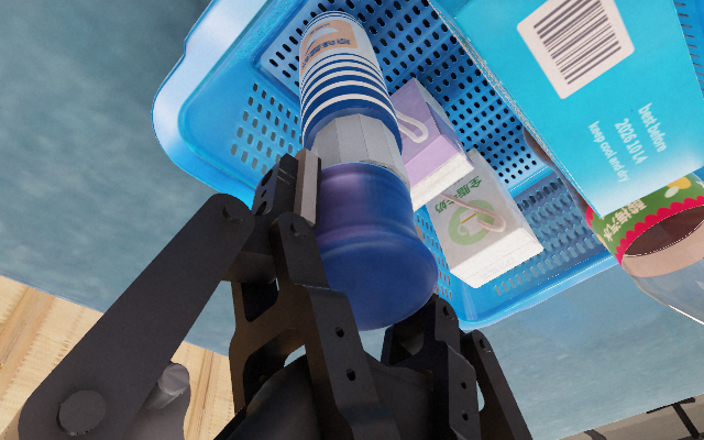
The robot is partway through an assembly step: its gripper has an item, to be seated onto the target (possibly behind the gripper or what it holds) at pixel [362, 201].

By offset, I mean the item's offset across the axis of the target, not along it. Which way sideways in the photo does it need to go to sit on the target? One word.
right
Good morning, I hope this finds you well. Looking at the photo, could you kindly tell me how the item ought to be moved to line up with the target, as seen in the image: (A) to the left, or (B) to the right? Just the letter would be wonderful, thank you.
B
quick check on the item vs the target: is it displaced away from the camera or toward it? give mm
toward the camera, 3.6 mm
